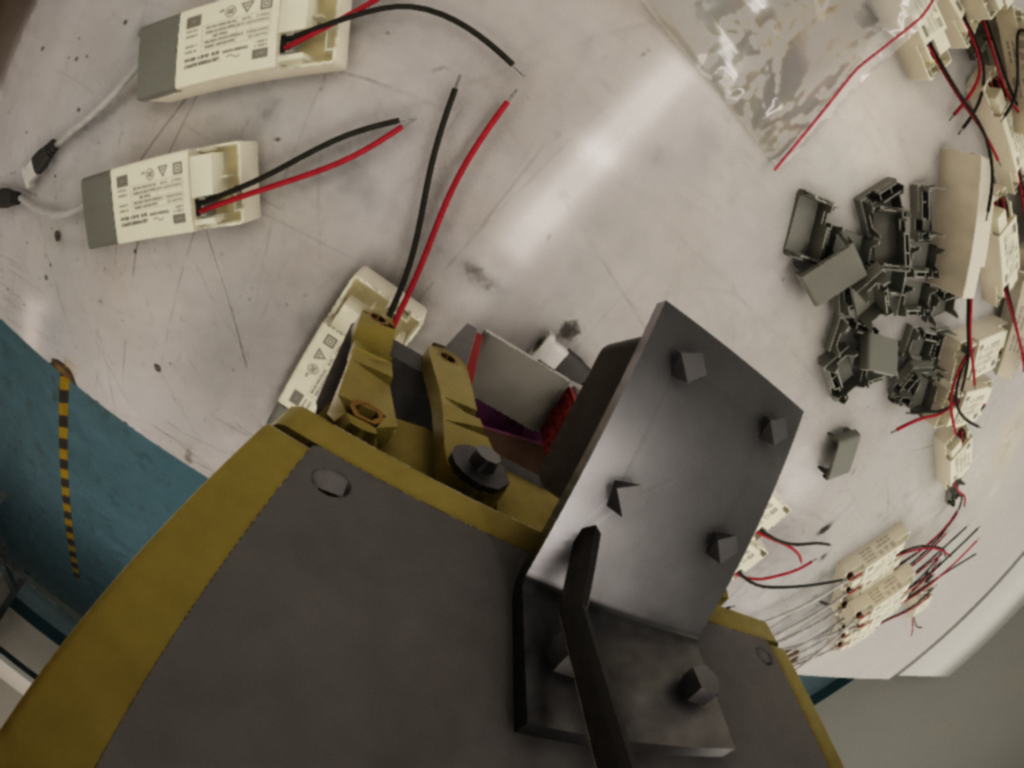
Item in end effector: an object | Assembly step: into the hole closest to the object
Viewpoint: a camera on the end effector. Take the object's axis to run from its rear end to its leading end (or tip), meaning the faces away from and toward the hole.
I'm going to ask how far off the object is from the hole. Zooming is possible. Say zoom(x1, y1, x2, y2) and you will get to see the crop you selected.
zoom(350, 270, 560, 480)
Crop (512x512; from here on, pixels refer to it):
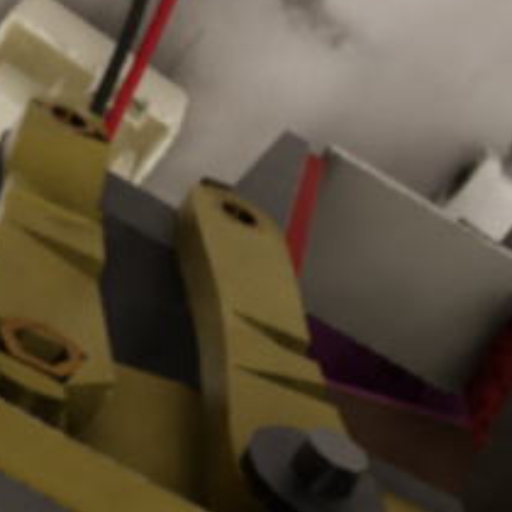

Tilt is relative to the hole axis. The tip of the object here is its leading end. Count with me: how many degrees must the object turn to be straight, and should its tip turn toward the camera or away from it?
13 degrees, away from the camera.

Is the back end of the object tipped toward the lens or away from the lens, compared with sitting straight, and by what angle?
Away from the lens, 13°

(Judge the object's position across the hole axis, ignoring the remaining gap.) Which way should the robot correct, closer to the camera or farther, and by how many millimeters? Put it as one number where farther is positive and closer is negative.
+3 mm

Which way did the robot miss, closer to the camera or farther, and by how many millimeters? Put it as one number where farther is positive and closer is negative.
-3 mm

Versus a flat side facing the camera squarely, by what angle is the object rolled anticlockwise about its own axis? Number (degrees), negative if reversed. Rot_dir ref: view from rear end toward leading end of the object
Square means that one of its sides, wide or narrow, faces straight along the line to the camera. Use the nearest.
7

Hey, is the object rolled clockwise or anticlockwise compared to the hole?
Clockwise

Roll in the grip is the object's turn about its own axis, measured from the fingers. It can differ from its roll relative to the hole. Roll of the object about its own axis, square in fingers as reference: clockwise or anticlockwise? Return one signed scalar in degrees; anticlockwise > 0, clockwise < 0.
-3

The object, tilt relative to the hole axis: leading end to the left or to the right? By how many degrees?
7° left

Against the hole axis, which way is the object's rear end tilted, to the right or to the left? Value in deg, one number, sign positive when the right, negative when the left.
7

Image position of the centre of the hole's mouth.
x=347, y=351

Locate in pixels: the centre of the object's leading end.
x=356, y=327

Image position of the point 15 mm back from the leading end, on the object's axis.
x=402, y=253

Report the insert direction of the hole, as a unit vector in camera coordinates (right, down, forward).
[-0.38, 0.83, 0.41]

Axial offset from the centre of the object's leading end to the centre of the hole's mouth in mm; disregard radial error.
7 mm

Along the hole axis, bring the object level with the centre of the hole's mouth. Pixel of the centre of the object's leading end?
x=342, y=358

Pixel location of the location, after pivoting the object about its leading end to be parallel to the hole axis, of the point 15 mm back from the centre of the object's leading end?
x=390, y=253

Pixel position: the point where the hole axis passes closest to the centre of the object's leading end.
x=361, y=320

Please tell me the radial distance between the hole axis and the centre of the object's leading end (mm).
3
